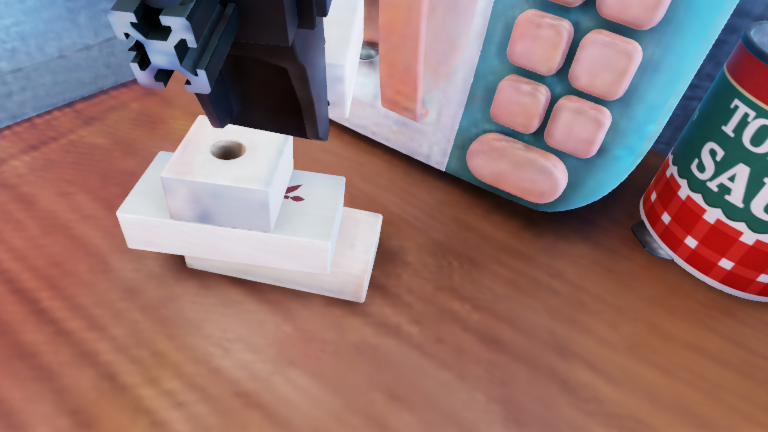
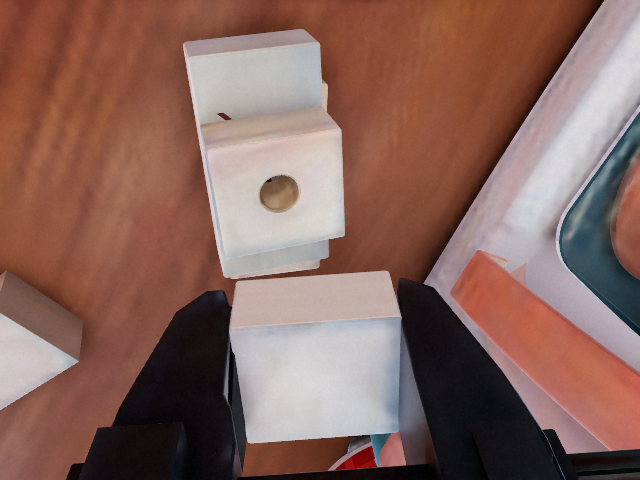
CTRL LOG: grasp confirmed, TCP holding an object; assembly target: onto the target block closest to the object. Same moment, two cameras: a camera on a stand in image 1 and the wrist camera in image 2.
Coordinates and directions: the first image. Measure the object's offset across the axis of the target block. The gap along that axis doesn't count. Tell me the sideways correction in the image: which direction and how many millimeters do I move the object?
Left, 18 mm
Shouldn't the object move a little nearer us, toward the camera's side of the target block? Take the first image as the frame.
No
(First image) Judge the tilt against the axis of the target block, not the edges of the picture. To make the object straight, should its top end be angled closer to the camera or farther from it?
It should be angled farther from the camera.
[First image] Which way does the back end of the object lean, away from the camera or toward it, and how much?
Toward the camera, 11 degrees.
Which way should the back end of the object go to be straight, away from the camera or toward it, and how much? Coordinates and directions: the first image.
Away from the camera, 11 degrees.
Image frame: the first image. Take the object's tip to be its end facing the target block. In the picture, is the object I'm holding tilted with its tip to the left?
No
